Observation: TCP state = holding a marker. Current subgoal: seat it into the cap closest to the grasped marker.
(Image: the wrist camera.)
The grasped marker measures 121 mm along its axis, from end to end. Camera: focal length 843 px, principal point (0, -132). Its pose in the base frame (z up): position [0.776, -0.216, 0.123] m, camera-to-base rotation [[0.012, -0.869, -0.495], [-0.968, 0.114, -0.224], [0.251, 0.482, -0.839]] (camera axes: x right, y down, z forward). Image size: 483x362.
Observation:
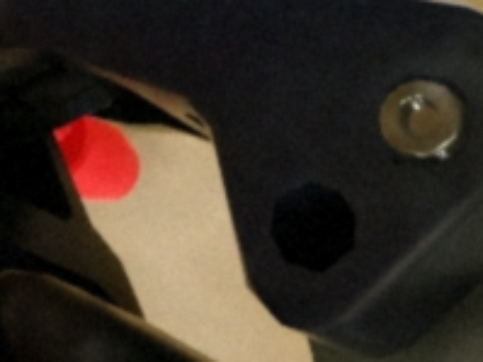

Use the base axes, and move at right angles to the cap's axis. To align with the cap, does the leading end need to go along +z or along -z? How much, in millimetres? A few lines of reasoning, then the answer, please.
Move toward the bottom of the picture ≈ 2.1 mm, along [-0.62, 0.62, 0.47]
Move to the far side ≈ 0.6 mm, along [-0.34, 0.33, -0.88]
z: 2.1 × 0.47 + 0.6 × -0.88 = 0.5 mm
=> 0.5 mm +z
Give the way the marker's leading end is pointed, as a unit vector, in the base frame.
[-0.71, -0.70, -0.01]
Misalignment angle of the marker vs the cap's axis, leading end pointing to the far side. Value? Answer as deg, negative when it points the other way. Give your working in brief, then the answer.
If it were straight, the marker would be seen about 47° from end-on
It's seen about 46° from end-on
Its rear end leans 47 - 46 = 1° to the near side, so its leading end points to the far side
=> 1
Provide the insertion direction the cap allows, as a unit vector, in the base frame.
[-0.70, -0.71, 0.00]
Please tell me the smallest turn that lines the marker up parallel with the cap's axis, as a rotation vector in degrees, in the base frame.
[0, 0, 0]
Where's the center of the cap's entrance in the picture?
(60, 139)
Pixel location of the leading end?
(61, 127)
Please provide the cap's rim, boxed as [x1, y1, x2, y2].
[35, 108, 86, 172]
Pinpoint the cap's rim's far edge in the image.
(41, 127)
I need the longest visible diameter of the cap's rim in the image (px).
68
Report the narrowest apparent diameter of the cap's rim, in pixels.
46
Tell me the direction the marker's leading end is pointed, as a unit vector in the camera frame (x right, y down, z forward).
[0.67, 0.53, 0.51]
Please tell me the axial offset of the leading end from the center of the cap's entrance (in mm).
1.9
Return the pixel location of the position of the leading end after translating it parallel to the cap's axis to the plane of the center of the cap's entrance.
(67, 131)
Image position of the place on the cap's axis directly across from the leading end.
(54, 136)
